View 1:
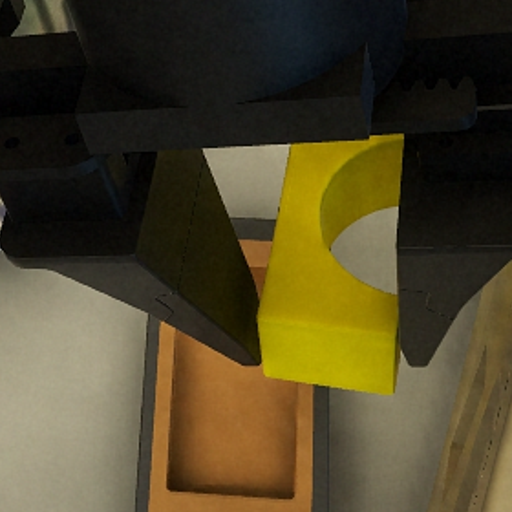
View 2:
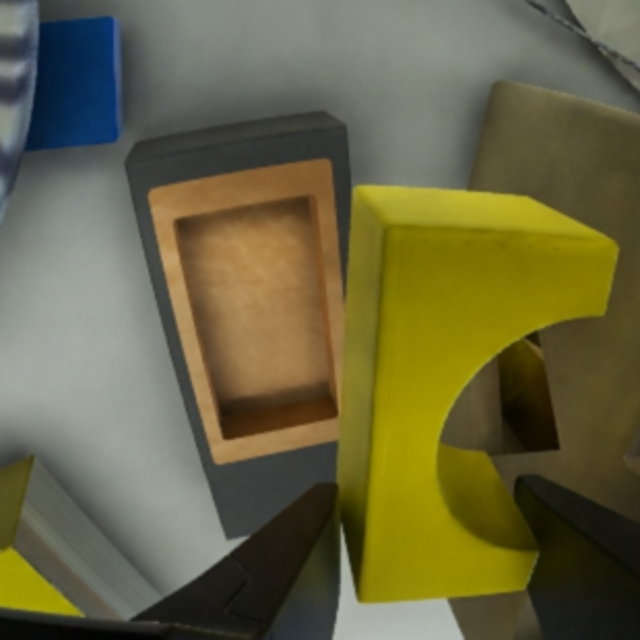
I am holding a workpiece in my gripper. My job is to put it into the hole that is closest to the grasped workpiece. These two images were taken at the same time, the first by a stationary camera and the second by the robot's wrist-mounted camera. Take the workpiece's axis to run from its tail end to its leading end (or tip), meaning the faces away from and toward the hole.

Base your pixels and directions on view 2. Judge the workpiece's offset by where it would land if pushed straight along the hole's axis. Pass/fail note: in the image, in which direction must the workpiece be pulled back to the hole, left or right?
Left
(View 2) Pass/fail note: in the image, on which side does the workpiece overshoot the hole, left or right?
Right
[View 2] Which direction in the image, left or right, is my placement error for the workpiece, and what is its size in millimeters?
Right, 27.8 mm
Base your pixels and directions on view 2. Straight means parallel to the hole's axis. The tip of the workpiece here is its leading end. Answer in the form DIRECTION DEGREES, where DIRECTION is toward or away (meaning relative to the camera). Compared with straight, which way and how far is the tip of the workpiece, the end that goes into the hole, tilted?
away 7
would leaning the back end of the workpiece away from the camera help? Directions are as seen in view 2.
yes
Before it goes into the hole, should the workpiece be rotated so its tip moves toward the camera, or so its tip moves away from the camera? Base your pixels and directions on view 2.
It should be rotated so its tip moves toward the camera.
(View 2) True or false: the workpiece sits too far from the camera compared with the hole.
False
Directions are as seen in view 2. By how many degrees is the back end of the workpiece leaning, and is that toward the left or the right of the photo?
5°, toward the left.
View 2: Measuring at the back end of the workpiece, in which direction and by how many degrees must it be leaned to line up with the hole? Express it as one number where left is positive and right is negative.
-5°
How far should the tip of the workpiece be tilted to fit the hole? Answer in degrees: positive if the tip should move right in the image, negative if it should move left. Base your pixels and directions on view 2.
-5°
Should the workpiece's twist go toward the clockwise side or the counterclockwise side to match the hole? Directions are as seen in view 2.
counterclockwise
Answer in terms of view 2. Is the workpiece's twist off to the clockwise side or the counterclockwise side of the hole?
clockwise
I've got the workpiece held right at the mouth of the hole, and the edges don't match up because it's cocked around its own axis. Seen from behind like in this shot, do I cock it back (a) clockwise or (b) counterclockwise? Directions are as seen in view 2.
b
